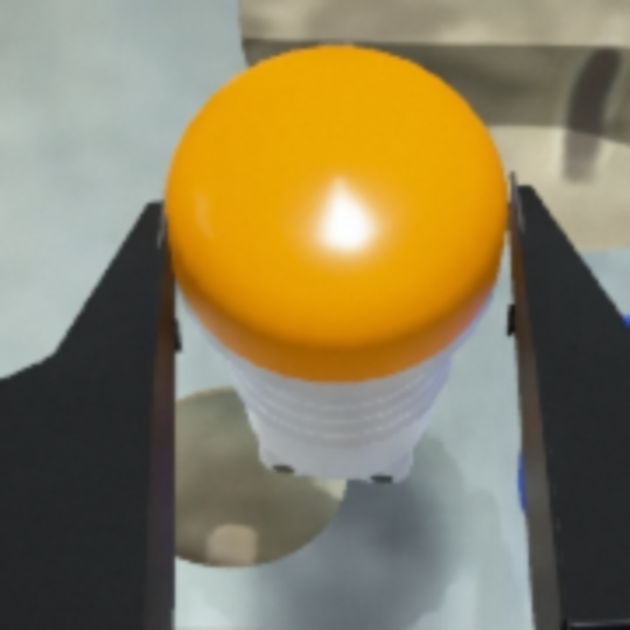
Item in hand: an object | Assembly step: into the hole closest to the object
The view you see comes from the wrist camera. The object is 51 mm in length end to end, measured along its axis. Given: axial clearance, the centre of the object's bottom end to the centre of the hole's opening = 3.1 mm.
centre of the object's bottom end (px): (340, 429)
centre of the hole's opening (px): (234, 474)
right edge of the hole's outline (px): (347, 469)
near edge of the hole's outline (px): (237, 568)
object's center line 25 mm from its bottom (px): (338, 315)
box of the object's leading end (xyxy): [261, 368, 417, 491]
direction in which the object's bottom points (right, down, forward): [-0.04, 0.40, 0.91]
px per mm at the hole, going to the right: 10.4
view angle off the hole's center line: 36°
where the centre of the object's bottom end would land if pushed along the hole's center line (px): (340, 448)

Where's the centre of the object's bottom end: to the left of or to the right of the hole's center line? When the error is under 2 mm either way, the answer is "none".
right

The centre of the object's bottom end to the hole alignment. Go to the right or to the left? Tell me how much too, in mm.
10.3 mm left

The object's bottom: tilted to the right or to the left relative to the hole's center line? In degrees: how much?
0°

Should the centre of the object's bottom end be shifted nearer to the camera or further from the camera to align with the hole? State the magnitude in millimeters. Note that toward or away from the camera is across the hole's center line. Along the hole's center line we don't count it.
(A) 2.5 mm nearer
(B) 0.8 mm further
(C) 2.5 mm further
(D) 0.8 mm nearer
A

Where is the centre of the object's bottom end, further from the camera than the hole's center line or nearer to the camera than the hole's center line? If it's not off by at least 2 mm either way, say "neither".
further

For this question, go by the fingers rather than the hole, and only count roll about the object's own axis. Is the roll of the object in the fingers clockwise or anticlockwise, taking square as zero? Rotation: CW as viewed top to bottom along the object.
clockwise

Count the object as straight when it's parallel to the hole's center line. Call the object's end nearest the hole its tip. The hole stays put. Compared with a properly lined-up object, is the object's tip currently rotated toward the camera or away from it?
The tip is rotated 14° away from the camera.

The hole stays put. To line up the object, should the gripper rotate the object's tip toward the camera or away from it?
Rotate the tip 14° toward the camera.
